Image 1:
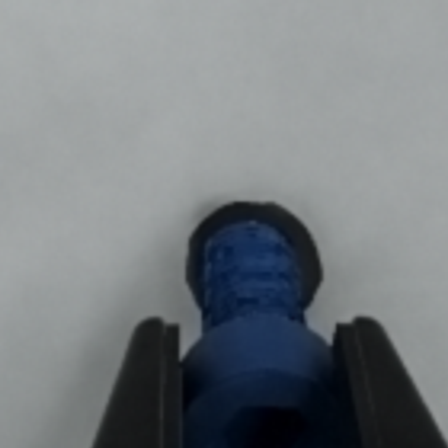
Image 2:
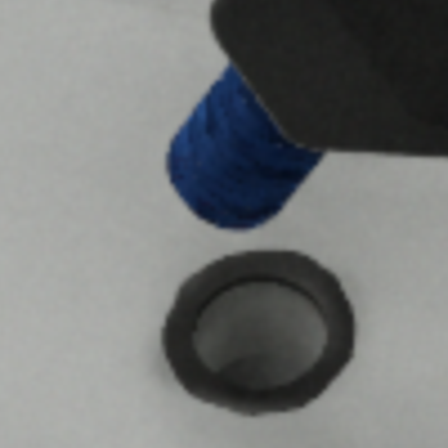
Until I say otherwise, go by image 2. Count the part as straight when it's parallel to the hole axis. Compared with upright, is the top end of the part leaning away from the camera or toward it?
toward
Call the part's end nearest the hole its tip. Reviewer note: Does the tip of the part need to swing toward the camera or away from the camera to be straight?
The tip needs to swing 5° toward the camera.
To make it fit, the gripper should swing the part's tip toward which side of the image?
Right
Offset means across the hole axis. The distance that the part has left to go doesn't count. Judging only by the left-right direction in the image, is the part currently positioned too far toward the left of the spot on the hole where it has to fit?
Yes
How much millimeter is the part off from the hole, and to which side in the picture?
1.8 mm to the left
